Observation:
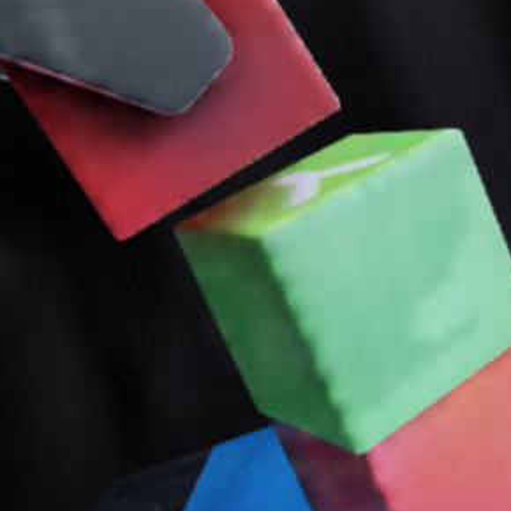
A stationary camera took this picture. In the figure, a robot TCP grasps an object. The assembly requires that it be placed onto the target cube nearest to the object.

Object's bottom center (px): (236, 168)
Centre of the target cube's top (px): (313, 177)
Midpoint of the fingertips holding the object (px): (196, 103)
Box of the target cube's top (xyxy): [169, 126, 463, 236]
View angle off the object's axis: 89°
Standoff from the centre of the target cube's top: 4.5 mm
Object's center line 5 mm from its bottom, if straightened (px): (220, 133)
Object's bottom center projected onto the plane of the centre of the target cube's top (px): (250, 199)

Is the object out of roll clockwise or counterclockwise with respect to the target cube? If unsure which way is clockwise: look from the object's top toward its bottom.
Clockwise

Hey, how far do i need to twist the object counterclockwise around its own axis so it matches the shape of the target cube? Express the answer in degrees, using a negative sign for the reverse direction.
22

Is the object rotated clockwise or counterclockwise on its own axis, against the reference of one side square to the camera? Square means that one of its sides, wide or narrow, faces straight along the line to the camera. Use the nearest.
Clockwise

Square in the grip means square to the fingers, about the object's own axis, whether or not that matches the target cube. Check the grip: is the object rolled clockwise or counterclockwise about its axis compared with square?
Clockwise

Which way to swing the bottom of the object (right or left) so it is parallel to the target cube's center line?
Left

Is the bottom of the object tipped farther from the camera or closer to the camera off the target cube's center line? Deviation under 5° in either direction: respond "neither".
Closer

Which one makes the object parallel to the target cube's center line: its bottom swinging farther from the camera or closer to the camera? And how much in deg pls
Farther, 8°

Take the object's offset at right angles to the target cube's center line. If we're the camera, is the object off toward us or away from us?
away from us
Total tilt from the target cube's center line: 12°
